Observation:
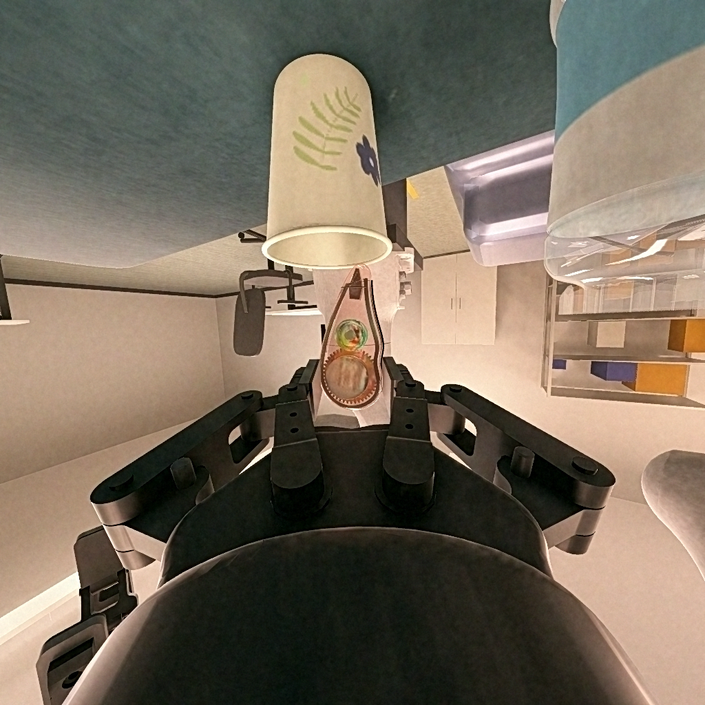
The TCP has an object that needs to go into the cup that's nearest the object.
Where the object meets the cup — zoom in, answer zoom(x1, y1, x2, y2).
zoom(170, 110, 560, 500)
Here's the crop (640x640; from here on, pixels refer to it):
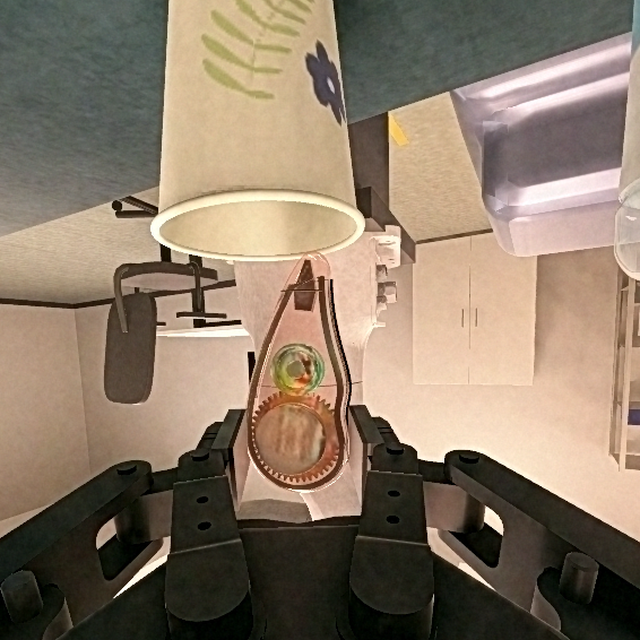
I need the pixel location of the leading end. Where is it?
[315, 253]
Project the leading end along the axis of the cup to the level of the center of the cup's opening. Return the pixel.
[314, 235]
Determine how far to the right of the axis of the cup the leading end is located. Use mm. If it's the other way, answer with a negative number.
+18.5
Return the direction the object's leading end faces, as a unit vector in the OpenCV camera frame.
[0.07, -0.99, -0.13]
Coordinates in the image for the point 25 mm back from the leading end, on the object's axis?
[310, 323]
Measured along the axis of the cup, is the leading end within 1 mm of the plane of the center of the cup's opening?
No
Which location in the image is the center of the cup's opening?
[263, 237]
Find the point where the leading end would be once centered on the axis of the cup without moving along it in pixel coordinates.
[264, 255]
